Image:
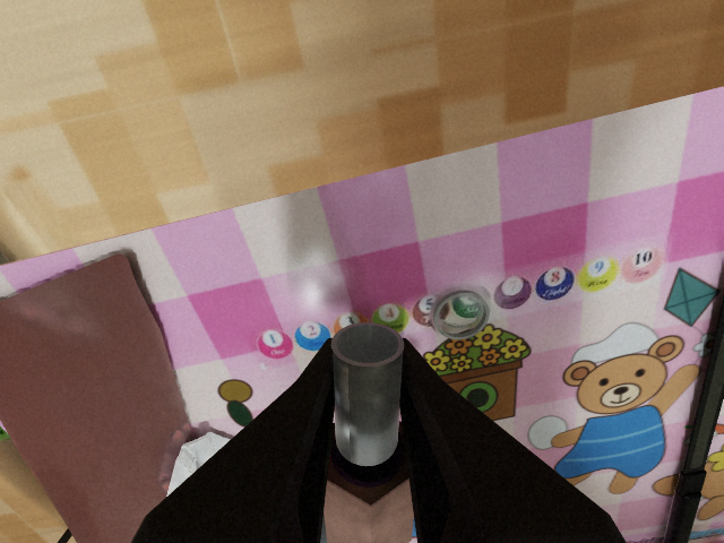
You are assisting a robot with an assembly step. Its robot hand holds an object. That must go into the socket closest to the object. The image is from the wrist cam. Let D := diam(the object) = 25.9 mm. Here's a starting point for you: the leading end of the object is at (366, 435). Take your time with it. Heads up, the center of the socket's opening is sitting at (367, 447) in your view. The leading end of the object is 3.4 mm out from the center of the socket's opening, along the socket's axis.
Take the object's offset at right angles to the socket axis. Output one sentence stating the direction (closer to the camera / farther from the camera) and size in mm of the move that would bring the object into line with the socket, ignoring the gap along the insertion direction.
Move it 3.1 mm closer to the camera.
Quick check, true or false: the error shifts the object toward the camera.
False
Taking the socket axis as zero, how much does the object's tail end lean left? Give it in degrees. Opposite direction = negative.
-1
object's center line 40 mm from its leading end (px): (367, 357)
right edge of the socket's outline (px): (400, 447)
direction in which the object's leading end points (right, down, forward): [0.00, 0.92, 0.38]
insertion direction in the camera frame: [0.01, 0.92, 0.39]
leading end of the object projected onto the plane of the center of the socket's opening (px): (366, 441)
